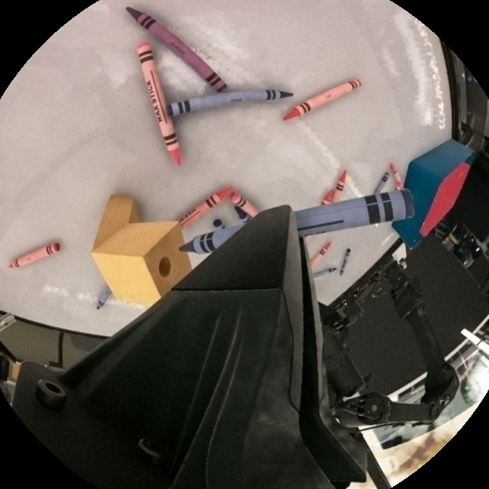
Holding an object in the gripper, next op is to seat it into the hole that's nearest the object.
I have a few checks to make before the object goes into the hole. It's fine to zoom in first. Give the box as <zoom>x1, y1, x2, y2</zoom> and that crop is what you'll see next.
<zoom>140, 210, 250, 320</zoom>
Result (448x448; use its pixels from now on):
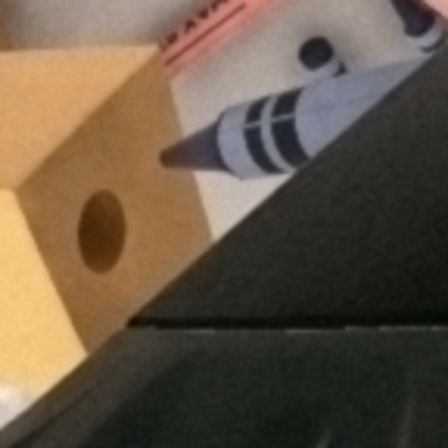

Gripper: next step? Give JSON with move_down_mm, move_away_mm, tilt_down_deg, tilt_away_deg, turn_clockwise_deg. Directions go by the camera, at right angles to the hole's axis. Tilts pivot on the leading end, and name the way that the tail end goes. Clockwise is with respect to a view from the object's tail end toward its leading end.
{"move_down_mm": 9.1, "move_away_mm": -1.9, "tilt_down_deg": 8, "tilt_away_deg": 22, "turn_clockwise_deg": 0}
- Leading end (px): [165, 159]
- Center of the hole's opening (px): [102, 232]
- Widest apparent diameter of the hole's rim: 85 px
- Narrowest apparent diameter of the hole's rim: 48 px
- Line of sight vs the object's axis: 38.2°
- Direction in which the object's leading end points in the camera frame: [-0.82, 0.15, 0.55]
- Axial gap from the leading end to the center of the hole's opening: 7.2 mm
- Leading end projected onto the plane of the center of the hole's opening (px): [115, 157]
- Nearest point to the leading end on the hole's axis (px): [152, 236]
